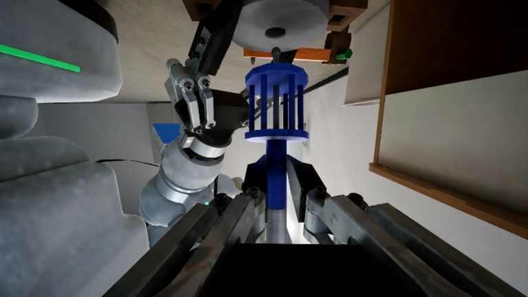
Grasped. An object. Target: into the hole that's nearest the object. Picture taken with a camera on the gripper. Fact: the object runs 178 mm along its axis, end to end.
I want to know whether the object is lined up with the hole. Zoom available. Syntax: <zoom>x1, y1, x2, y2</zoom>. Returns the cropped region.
<zoom>220, 0, 320, 100</zoom>
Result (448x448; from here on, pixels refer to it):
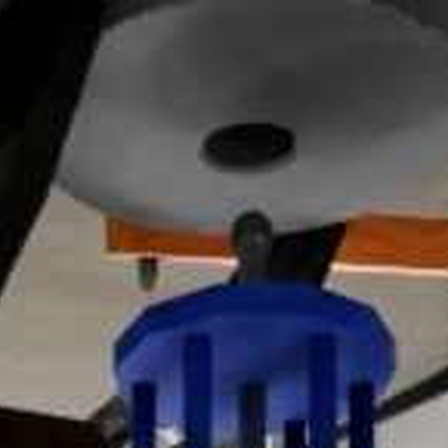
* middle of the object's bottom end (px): (251, 215)
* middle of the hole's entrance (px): (249, 150)
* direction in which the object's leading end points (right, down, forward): [0.00, -1.00, 0.05]
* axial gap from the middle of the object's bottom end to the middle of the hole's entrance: 11.4 mm
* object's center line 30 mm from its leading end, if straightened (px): (251, 388)
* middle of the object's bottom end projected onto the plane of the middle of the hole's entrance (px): (252, 145)

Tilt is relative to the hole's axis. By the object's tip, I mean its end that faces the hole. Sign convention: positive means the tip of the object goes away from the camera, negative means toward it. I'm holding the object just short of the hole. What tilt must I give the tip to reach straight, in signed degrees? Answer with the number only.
-14

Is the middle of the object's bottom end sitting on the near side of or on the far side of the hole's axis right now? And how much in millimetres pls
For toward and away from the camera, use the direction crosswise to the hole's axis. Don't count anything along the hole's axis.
near side, 1.6 mm
